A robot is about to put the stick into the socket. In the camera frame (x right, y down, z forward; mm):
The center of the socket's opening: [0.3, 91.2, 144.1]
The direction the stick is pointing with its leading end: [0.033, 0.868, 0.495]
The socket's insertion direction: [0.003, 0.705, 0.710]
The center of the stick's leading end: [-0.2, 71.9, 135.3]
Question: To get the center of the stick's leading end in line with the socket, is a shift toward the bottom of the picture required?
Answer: Yes
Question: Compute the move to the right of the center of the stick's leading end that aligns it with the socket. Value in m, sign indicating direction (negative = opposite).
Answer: 0.000
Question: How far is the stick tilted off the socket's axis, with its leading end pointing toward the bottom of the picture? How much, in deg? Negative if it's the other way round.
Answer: 15
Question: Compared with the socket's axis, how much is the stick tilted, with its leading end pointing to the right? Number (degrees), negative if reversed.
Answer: 2
